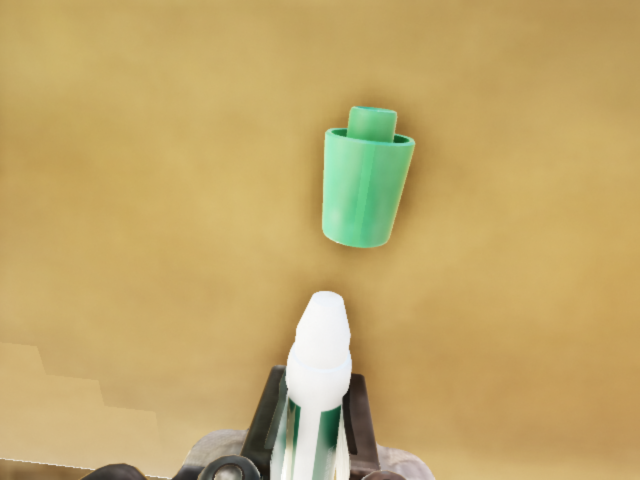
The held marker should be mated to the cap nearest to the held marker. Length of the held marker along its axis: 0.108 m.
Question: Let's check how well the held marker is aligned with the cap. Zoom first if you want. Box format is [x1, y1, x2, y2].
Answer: [190, 160, 480, 450]
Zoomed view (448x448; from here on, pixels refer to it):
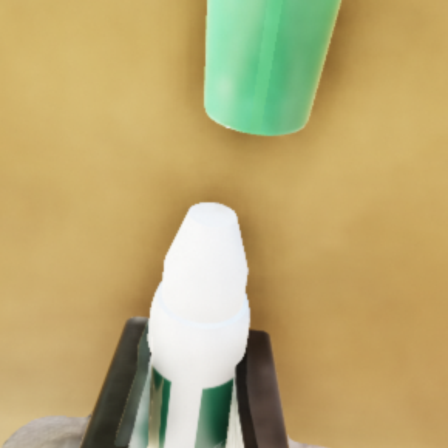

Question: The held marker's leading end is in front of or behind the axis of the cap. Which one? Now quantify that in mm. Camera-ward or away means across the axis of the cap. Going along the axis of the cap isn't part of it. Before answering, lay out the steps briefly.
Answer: Leading end at (212, 214), cap at (255, 113)
Gap along the axis ≈ 18.0 mm
Pushed straight in, it lands at (225, 115)
Its miss has a component of 6.4 px toward the viewer
Scale that way ≈ 2.53 px/mm
Offset = 6.4 / 2.53 = 2.5 mm
So: 2.5 mm in front

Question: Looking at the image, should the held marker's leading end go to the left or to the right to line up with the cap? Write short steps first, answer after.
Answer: Leading end at (212, 214), cap at (255, 113)
Gap along the axis ≈ 18.0 mm
Pushed straight in, it lands at (225, 115)
Its miss has a component of 30.0 px to the left
Scale that way ≈ 6.52 px/mm
Offset = 30.0 / 6.52 = 4.6 mm
So: right

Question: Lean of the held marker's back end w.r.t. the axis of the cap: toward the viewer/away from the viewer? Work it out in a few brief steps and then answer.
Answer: Leading end at (212, 214)
30 mm back along its center line: (194, 355)
If it were straight, that would be at (195, 347)
The difference has a component of 8.8 px toward the viewer
At about 4.25 px/mm, that's 8.8 / 4.25 = 2.1 mm
Its back end leans asin(2.1 / 30) = 4° that way, so its leading end points away from the viewer
So: toward
